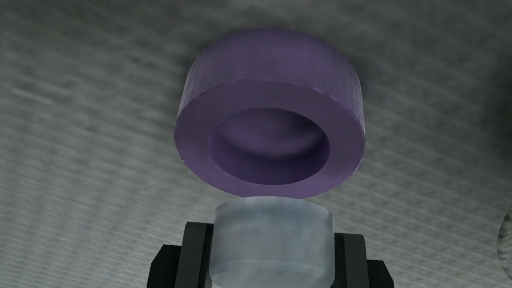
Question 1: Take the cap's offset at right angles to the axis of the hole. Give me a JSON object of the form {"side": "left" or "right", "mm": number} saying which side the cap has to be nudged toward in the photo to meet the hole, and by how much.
{"side": "left", "mm": 3}

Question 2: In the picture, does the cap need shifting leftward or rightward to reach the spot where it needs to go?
It needs shifting leftward.

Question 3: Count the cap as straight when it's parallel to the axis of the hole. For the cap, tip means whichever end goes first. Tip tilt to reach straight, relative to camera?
11° away from the camera.

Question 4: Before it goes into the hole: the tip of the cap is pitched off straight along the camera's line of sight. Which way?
Toward the lens

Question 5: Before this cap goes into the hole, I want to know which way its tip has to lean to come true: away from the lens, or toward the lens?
Away from the lens

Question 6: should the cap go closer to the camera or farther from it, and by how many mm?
closer to the camera, 2 mm

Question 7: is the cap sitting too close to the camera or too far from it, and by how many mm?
too far from the camera, 2 mm
